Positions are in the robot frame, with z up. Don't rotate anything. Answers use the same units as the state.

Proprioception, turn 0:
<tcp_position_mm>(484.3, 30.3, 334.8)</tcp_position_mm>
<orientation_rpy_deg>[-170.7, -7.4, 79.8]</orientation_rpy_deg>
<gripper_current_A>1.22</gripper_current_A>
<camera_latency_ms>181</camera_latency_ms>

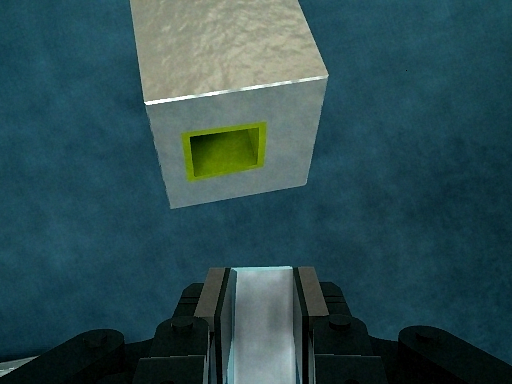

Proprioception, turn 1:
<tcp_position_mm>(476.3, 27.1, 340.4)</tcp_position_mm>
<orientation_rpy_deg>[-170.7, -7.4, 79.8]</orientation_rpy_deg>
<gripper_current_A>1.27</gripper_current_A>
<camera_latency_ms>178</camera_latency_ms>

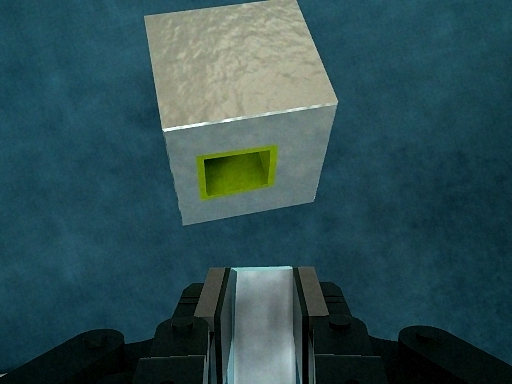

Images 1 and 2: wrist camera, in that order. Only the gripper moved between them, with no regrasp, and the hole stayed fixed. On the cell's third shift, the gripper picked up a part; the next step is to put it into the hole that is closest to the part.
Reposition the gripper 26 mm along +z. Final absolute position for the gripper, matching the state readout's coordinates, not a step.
(476.3, 27.1, 366.4)

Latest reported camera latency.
178 ms

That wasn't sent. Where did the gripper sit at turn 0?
(484.3, 30.3, 334.8)
